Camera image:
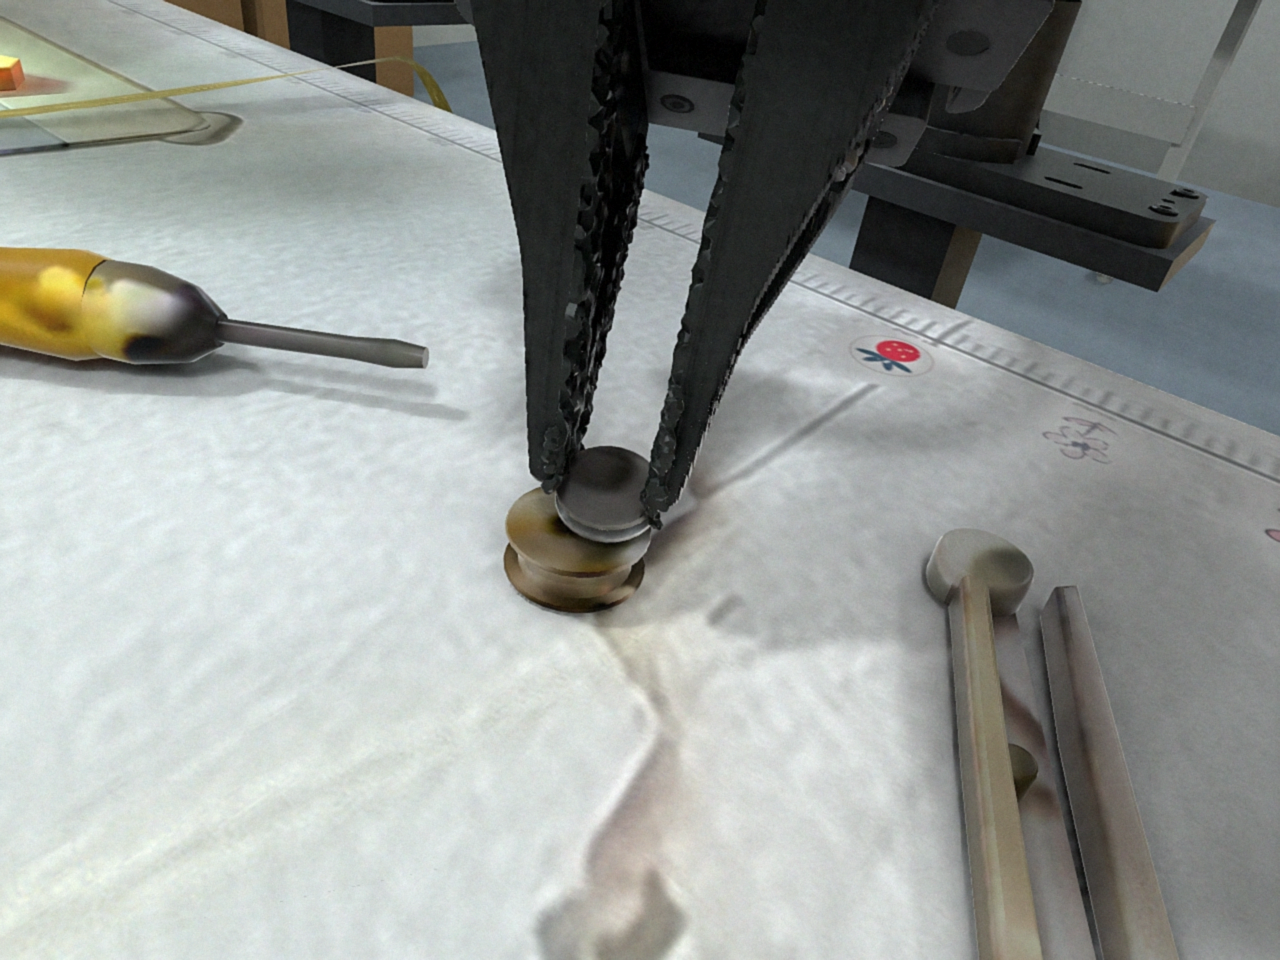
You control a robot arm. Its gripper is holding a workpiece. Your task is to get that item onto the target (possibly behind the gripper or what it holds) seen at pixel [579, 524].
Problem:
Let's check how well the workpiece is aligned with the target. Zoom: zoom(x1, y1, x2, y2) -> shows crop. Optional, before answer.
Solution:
zoom(420, 340, 800, 720)
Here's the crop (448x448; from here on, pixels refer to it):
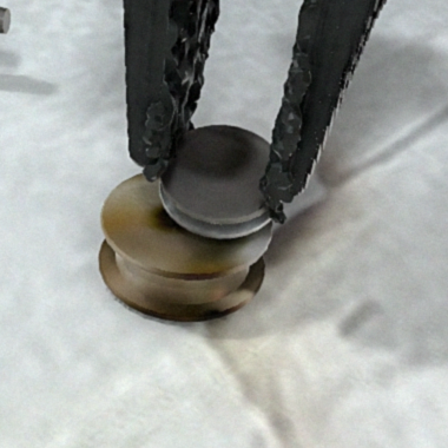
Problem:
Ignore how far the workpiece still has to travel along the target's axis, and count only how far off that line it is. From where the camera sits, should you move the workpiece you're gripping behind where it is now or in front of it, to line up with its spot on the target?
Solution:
In front
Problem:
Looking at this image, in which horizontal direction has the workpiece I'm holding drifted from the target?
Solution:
To the right.
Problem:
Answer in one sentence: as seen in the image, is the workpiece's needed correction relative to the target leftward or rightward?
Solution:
Its needed correction is leftward.
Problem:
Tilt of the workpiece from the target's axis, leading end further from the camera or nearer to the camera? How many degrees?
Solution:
further, 14°
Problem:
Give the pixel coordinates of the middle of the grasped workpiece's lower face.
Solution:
x=221, y=189
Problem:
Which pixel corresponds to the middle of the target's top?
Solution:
x=187, y=217
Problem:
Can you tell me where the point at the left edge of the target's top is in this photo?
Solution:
x=101, y=207
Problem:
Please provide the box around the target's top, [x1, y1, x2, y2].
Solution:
[100, 166, 271, 275]
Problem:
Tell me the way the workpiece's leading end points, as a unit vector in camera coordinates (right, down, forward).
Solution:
[-0.08, 0.65, 0.76]
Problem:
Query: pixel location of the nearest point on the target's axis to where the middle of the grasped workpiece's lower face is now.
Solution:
x=189, y=197
